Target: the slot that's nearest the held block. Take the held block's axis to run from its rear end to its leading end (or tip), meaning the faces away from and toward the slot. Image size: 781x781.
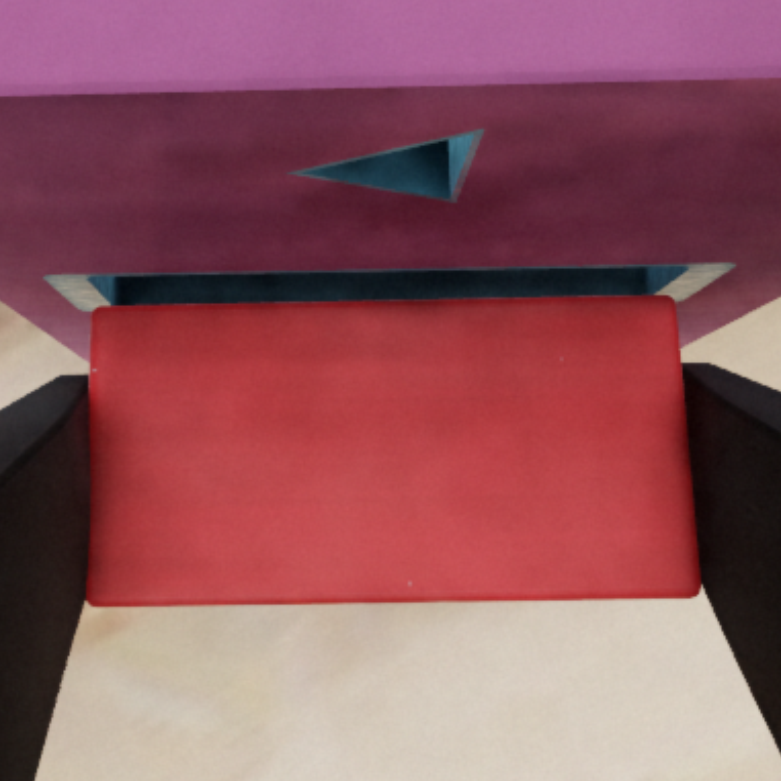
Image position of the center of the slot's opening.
(381, 289)

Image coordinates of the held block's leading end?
(377, 312)

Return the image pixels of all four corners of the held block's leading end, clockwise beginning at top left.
(88, 303), (679, 291), (633, 320), (115, 330)

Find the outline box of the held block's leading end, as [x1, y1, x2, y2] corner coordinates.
[88, 291, 679, 330]

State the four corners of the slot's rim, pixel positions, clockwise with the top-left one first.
(84, 276), (693, 266), (645, 300), (115, 309)

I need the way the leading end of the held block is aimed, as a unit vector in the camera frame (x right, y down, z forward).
[-0.02, -0.98, 0.19]

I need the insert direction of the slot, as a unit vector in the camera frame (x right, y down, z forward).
[-0.01, -0.98, 0.19]

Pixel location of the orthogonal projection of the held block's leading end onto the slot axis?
(381, 308)

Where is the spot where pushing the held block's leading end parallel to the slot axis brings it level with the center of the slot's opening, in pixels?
(376, 293)

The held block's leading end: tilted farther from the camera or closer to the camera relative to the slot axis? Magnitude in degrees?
0°

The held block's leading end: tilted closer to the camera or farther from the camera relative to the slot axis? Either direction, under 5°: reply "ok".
ok

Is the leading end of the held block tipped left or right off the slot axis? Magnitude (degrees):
0°

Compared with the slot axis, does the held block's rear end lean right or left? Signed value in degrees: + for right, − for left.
0

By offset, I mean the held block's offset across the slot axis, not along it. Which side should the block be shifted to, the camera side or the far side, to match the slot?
The camera side, 1.9 mm.

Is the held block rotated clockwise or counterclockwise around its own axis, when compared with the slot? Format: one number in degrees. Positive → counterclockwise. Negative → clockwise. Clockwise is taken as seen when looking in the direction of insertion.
-1
